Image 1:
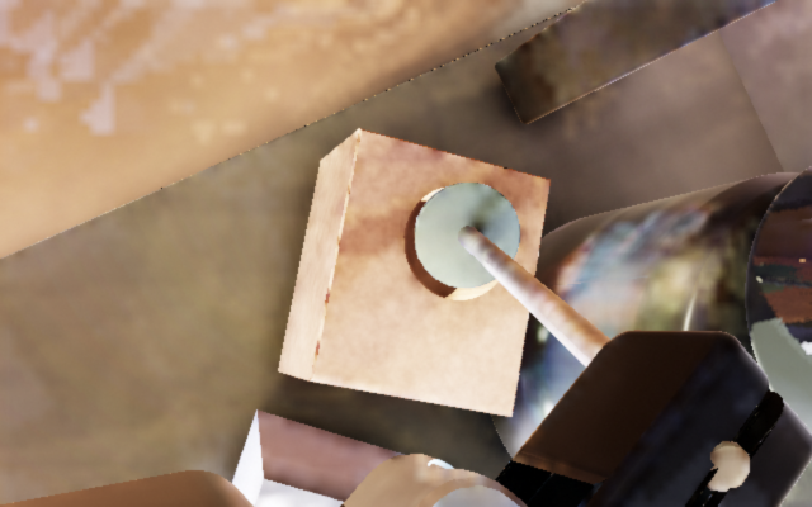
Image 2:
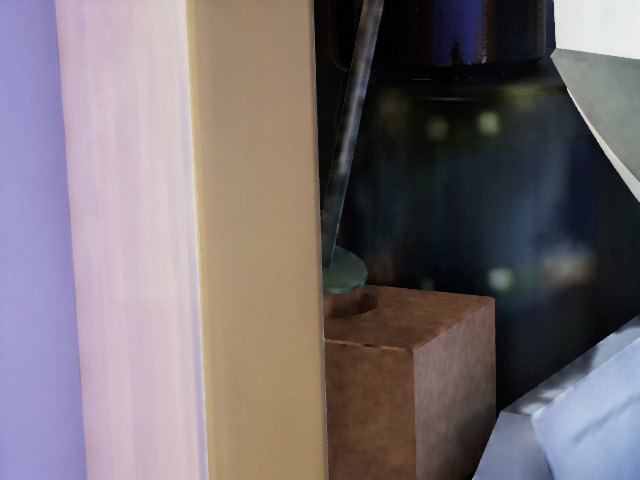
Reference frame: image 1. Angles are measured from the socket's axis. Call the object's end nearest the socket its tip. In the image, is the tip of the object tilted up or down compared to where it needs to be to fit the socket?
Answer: up

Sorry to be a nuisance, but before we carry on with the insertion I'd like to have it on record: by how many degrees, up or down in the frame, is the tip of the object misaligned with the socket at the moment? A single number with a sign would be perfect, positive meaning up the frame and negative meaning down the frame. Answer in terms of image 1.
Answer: +13°

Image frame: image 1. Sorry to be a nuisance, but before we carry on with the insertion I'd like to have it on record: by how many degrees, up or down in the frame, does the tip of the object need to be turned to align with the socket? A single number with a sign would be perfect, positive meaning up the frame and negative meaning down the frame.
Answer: -13°

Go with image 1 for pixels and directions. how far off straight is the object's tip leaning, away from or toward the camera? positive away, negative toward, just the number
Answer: +14°

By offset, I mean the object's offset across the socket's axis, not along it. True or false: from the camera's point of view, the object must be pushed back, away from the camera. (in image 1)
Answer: True

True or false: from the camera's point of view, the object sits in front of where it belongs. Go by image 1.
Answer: True

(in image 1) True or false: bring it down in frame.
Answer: True

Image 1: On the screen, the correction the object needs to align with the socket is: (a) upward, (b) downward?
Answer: (b) downward

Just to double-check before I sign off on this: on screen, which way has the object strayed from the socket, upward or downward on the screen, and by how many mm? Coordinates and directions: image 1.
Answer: Upward, 1.4 mm
